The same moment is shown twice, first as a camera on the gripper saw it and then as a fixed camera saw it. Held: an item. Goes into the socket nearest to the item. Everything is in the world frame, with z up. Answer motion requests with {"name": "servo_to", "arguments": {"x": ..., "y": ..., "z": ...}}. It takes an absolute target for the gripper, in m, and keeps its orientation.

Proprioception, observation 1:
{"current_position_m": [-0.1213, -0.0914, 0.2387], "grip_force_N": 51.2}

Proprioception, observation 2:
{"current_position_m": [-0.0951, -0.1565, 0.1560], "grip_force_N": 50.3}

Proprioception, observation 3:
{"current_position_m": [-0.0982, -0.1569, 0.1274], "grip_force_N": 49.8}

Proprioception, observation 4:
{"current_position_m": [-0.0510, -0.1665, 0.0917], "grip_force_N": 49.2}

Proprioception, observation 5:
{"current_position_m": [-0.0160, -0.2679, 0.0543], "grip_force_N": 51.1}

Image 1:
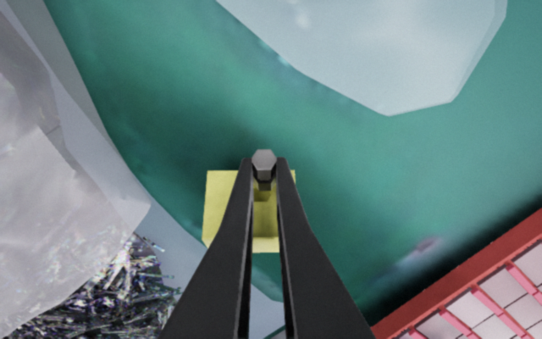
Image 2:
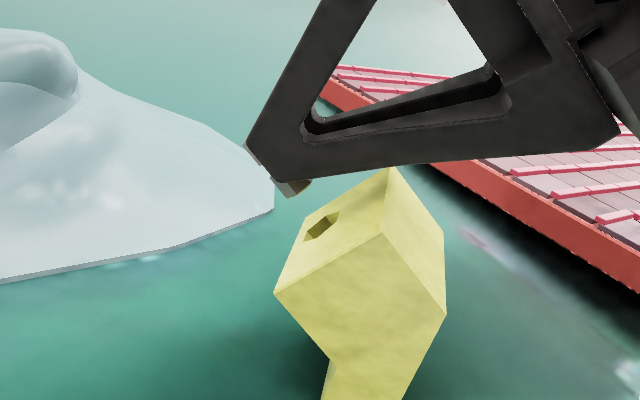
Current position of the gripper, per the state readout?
[-0.0160, -0.2679, 0.0543]

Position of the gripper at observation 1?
[-0.1213, -0.0914, 0.2387]
